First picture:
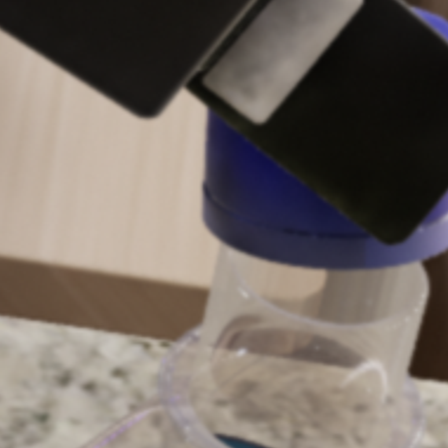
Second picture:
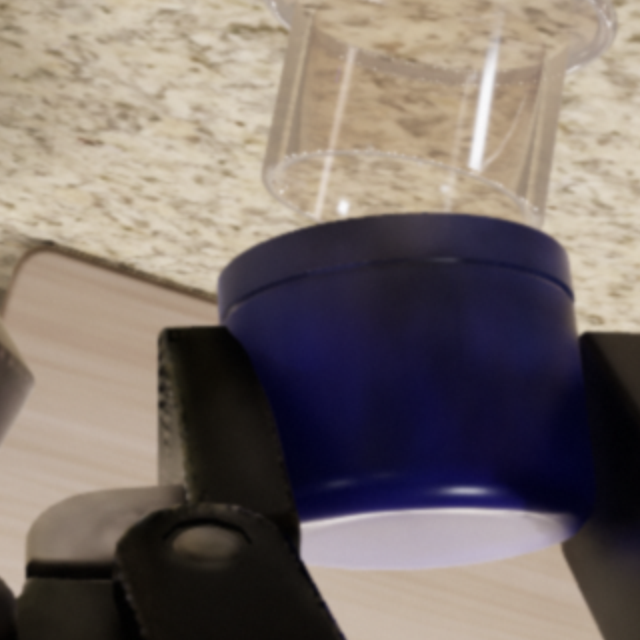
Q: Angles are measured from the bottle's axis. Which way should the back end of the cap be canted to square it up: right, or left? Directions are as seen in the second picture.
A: It should be canted left.

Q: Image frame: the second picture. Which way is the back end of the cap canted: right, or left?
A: It's canted right.

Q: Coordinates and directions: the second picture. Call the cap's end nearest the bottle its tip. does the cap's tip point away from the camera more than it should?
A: yes

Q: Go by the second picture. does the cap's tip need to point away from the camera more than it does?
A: no
